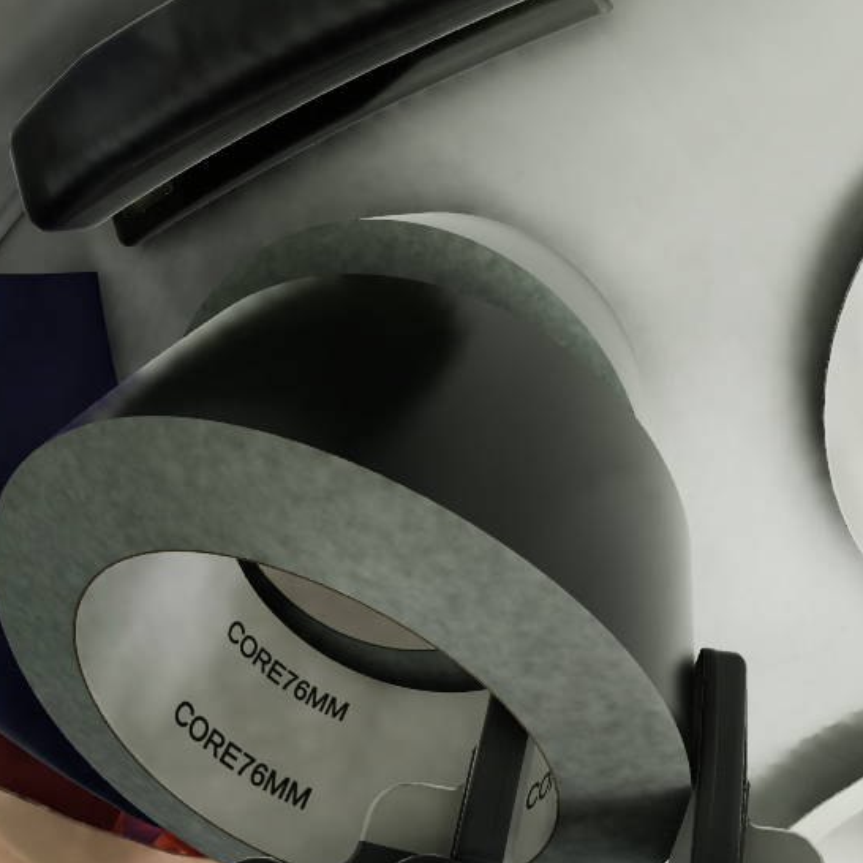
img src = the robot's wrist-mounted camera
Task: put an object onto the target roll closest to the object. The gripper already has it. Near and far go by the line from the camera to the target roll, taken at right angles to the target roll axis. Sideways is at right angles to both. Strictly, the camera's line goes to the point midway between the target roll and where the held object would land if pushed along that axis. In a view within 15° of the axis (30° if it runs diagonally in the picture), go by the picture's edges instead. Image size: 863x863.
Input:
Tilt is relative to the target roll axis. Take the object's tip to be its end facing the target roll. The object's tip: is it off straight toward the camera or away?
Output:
Toward, by 10°.
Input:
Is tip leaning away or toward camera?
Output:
toward
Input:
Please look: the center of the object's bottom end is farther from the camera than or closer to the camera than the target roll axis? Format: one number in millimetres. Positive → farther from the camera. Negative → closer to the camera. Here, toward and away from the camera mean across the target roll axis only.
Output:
3
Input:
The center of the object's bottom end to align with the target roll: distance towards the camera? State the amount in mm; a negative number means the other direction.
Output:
3
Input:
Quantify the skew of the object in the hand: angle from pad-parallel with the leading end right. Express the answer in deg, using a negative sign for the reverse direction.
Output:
-1
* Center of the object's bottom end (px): x=395, y=556
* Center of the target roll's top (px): x=380, y=490
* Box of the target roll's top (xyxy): [161, 219, 648, 705]
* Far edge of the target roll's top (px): x=266, y=645
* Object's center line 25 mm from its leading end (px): x=352, y=644
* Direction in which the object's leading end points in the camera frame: [0.08, -0.41, 0.91]
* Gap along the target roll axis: 11 mm
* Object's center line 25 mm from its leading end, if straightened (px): x=350, y=622
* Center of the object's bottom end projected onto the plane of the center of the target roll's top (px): x=411, y=533
